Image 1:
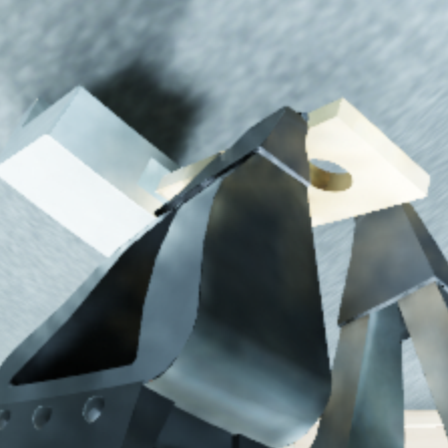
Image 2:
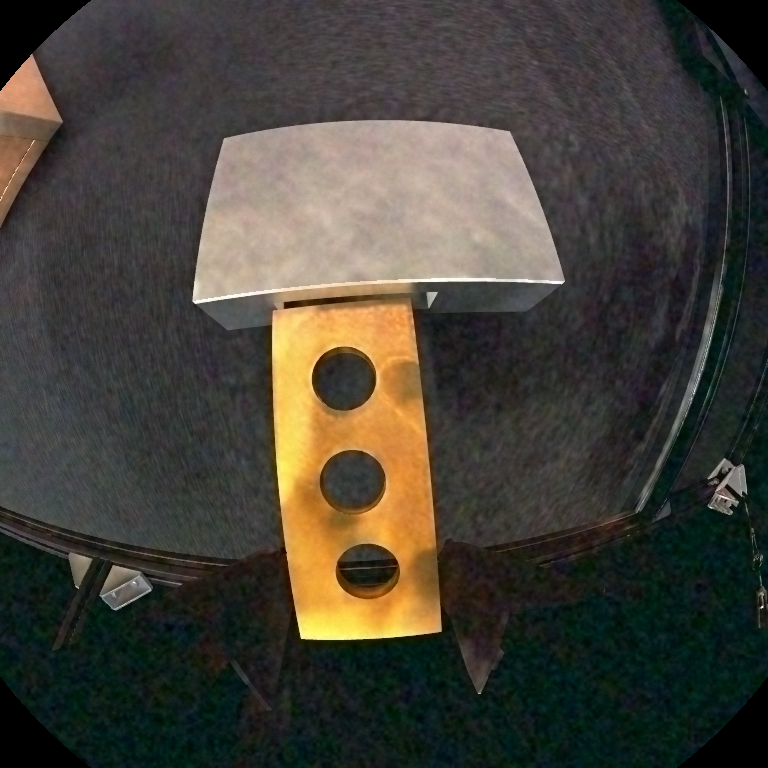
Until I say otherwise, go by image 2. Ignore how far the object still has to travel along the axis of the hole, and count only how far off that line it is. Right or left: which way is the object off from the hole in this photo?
It's off to the left.
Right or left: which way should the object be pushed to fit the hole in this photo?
It should be pushed to the right.
